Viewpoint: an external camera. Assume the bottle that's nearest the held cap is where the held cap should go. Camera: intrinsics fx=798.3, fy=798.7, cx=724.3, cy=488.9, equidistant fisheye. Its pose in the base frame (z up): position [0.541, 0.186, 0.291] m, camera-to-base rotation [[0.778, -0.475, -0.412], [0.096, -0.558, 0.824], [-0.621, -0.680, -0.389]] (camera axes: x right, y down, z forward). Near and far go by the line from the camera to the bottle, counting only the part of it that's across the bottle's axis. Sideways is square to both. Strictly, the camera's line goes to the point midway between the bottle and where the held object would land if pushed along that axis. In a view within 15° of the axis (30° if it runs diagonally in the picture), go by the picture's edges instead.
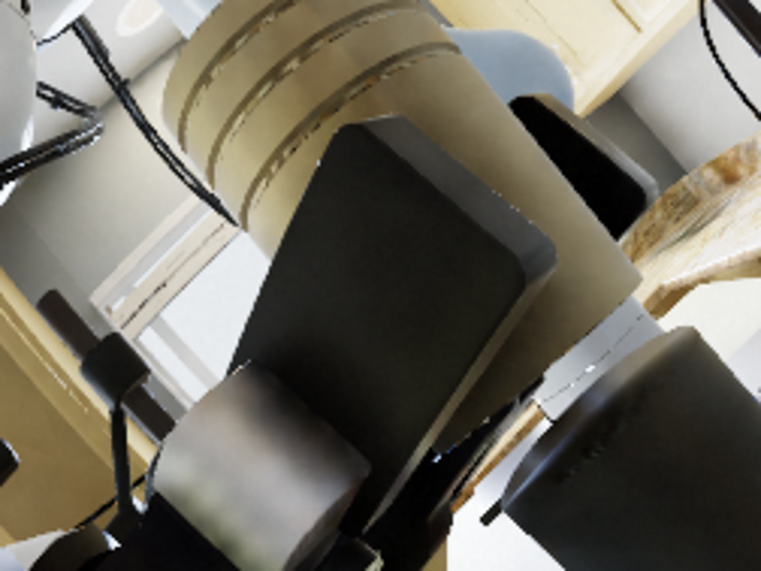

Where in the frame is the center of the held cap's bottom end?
(540, 365)
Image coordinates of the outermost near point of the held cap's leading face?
(546, 371)
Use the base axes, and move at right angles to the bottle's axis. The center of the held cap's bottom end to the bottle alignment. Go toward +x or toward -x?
+x
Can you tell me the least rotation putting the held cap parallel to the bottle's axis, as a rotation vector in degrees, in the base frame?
[5, 0, 0]
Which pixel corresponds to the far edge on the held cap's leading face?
(536, 361)
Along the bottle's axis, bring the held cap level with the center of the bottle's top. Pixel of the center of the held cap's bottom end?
(585, 413)
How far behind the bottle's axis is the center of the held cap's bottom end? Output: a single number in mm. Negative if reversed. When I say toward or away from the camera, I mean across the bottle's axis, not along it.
4
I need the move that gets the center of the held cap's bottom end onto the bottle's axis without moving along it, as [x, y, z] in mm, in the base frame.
[2.4, -2.9, 0.0]
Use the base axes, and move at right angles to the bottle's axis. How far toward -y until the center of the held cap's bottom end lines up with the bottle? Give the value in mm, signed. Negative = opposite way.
3
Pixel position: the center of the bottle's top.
(594, 414)
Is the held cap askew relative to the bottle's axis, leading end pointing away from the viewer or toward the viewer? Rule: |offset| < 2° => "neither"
Toward
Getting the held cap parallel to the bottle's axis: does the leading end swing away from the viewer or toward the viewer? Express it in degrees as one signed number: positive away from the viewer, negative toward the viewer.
4.4
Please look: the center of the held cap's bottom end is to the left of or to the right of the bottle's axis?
Left
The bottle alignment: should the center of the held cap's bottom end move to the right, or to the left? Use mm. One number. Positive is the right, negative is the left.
1
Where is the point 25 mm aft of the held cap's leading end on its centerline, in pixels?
(398, 196)
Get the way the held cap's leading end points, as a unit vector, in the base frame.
[0.00, -0.09, -1.00]
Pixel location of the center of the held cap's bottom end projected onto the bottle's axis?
(547, 364)
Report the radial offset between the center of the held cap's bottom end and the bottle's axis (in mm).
4
